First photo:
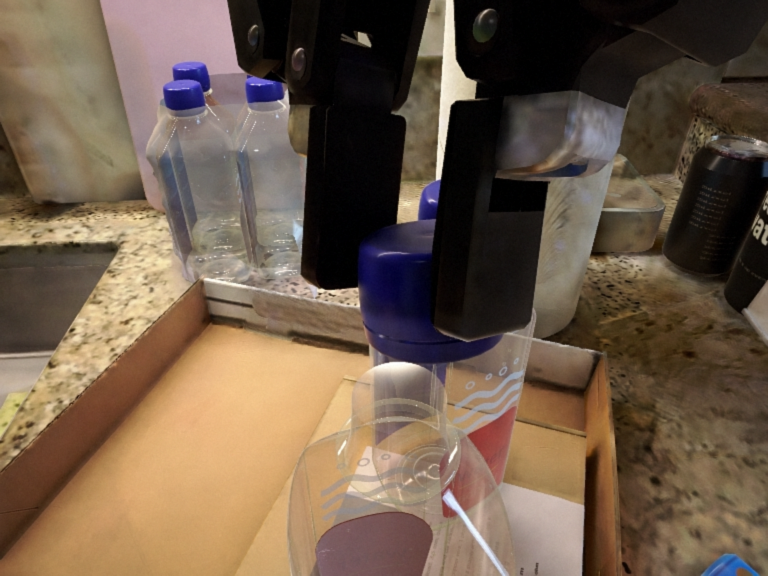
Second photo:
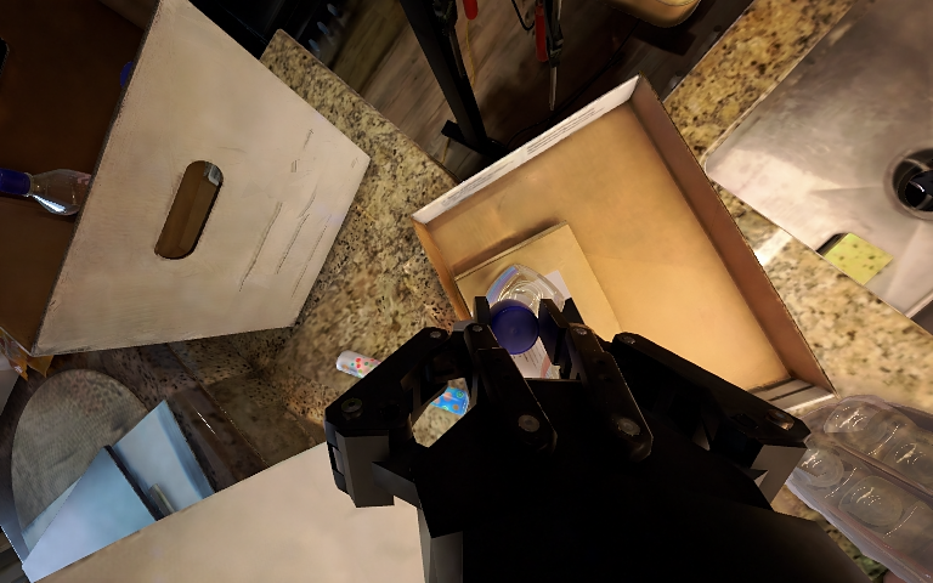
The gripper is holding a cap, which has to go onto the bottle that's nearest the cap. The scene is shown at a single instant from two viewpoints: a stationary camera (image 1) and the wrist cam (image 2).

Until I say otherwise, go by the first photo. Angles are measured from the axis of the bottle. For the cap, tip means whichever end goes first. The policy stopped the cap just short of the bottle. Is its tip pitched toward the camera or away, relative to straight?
Its tip is pitched toward the camera.
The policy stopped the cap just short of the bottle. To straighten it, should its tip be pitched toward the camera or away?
Its tip should be pitched away from the camera.
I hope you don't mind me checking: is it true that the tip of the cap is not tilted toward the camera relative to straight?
No
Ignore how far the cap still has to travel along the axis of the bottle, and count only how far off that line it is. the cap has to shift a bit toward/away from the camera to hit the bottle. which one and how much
toward, 0.8 mm
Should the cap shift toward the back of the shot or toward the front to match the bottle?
Toward the front
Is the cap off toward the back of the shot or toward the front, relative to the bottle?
Toward the back
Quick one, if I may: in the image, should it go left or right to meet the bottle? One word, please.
left
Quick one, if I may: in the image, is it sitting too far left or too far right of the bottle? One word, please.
right
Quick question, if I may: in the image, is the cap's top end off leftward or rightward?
It is off 5.7° leftward.
